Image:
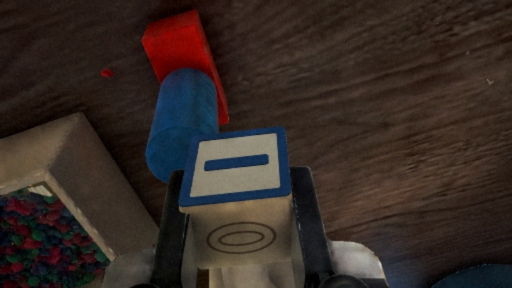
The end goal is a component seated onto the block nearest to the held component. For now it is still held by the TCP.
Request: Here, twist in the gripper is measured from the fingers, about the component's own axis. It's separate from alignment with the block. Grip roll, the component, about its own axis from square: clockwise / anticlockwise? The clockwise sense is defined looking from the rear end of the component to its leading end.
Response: Anticlockwise

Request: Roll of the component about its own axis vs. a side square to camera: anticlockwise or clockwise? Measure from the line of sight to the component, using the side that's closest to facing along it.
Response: Anticlockwise

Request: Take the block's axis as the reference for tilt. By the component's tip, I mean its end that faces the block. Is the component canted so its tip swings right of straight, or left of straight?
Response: Right

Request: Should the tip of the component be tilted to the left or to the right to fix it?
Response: The tip should be tilted to the left.

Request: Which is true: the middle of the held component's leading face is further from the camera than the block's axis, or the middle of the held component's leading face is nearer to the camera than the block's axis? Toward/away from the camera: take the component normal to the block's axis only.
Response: Nearer

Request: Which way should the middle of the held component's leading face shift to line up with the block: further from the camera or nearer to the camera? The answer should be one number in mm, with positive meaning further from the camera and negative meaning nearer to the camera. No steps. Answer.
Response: 13

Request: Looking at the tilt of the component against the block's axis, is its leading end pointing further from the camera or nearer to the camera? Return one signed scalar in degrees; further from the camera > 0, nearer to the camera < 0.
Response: -7.1

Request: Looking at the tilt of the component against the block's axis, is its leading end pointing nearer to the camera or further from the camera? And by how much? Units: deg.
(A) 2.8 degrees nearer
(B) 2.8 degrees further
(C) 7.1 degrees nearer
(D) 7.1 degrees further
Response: C
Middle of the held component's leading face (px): [243, 166]
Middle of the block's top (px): [183, 158]
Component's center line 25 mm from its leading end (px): [244, 225]
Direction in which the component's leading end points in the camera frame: [-0.04, -0.64, 0.77]
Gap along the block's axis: 24 mm
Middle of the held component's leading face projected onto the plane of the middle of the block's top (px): [238, 130]
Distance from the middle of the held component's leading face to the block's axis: 25 mm
